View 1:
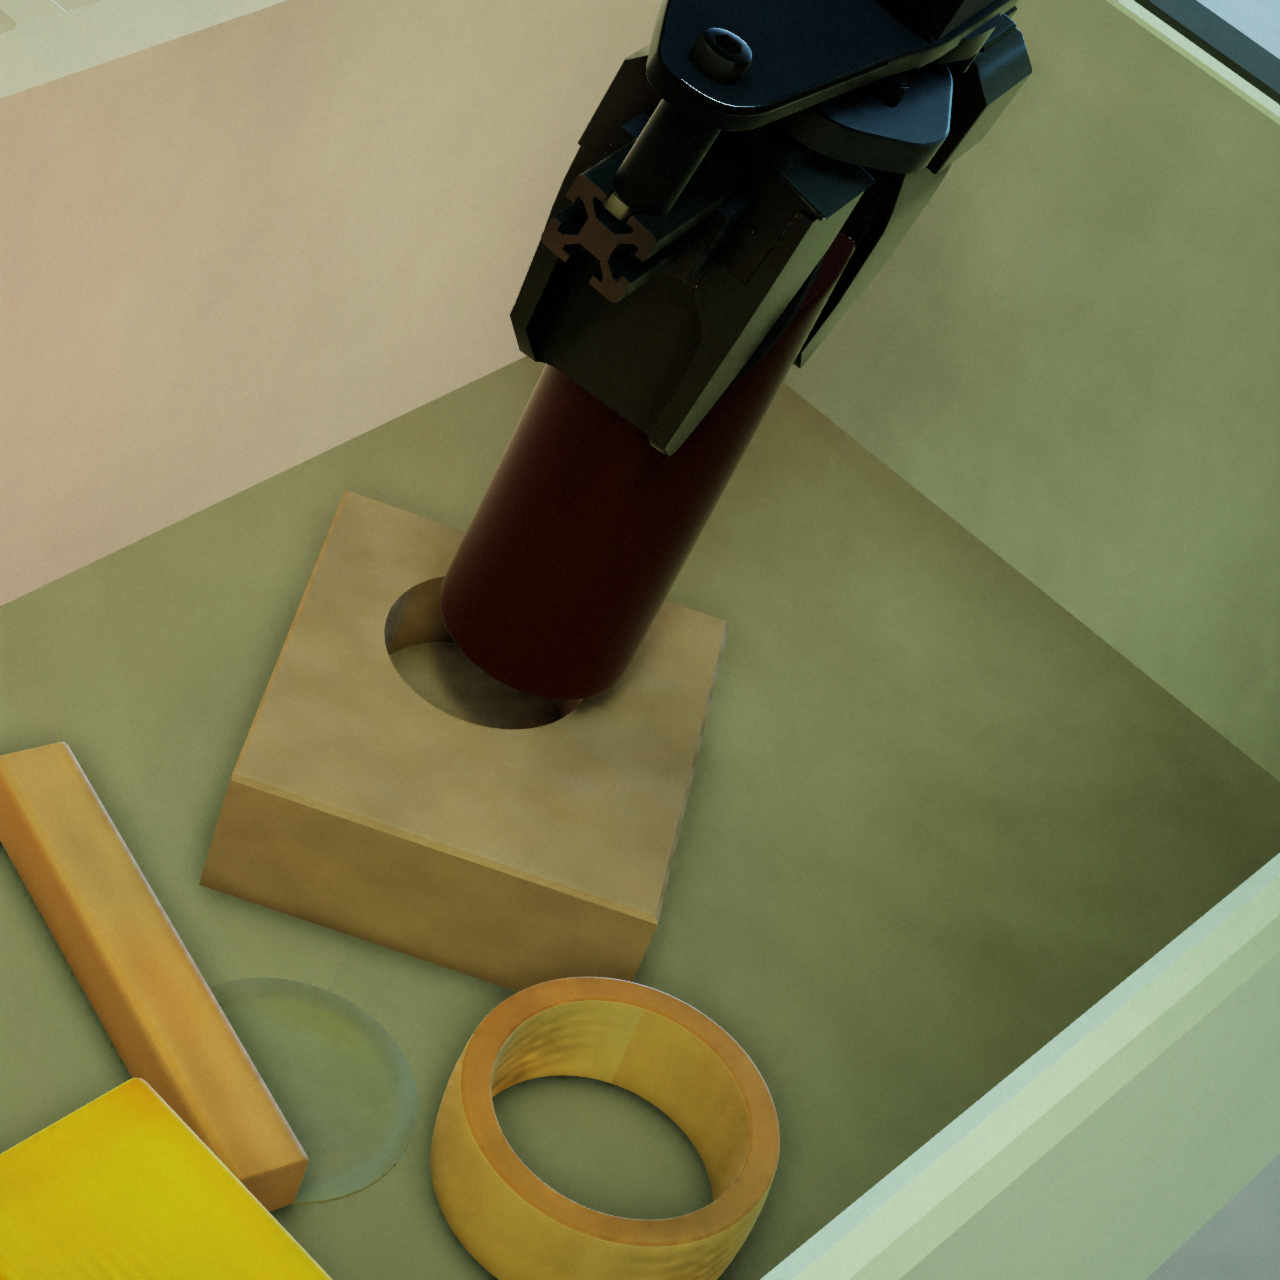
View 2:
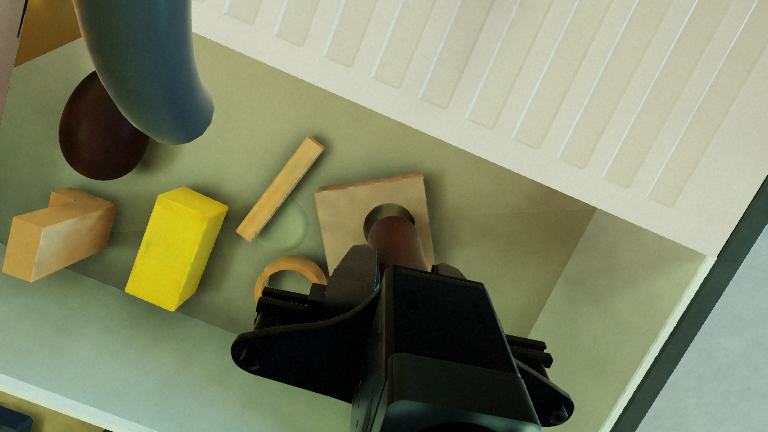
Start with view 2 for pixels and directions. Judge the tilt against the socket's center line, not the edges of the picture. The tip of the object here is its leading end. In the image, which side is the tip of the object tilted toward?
Left
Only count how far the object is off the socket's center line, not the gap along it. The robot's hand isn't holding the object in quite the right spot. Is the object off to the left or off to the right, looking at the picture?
It's off to the right.
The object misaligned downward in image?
Yes
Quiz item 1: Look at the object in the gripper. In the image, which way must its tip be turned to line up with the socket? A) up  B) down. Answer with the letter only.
B
